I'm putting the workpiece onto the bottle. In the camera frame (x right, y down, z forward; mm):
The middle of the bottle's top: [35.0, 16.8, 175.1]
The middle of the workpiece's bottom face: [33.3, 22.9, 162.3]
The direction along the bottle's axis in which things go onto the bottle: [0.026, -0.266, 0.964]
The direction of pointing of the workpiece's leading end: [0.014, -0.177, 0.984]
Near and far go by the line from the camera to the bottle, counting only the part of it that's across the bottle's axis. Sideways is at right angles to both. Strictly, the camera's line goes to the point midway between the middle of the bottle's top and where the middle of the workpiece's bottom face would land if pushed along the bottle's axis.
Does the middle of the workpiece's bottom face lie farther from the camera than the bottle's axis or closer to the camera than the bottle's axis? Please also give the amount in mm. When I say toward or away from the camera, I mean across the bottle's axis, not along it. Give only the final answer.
1.7 mm farther
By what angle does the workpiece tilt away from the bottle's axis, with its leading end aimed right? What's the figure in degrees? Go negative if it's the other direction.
-3
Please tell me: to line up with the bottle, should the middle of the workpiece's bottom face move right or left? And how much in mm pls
2.3 mm right
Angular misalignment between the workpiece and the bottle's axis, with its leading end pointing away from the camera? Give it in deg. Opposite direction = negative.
+4
